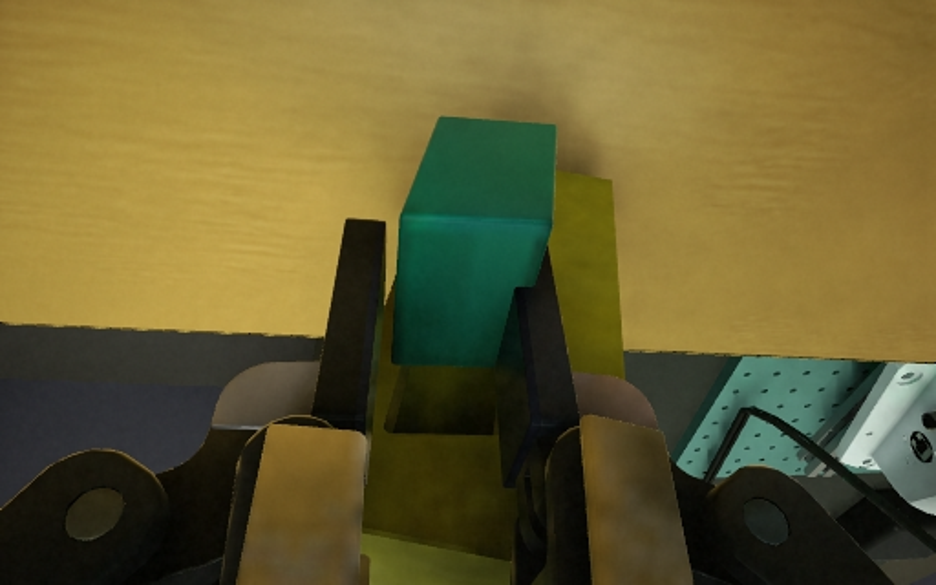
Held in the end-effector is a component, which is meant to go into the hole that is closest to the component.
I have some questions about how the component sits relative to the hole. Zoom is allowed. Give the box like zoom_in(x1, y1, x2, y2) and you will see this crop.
zoom_in(240, 120, 660, 540)
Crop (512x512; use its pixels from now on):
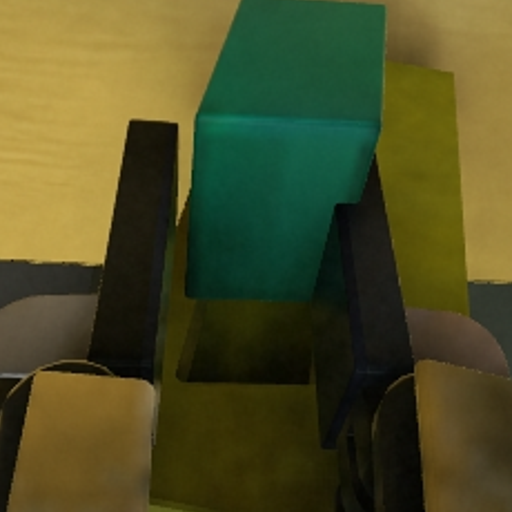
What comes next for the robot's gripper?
Tilt the component's back end 3° toward the camera, pivoting on its leading end. Shift the component 2.6 mm toward the camera. Then slide it straight in.
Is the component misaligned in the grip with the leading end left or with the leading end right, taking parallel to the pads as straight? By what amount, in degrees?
1° right
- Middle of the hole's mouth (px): [261, 303]
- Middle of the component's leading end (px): [271, 230]
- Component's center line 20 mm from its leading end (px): [285, 133]
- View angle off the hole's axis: 36°
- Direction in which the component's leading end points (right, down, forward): [-0.10, 0.72, 0.69]
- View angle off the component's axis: 45°
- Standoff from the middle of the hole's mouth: 16.6 mm
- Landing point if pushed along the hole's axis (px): [262, 291]
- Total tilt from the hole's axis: 3°
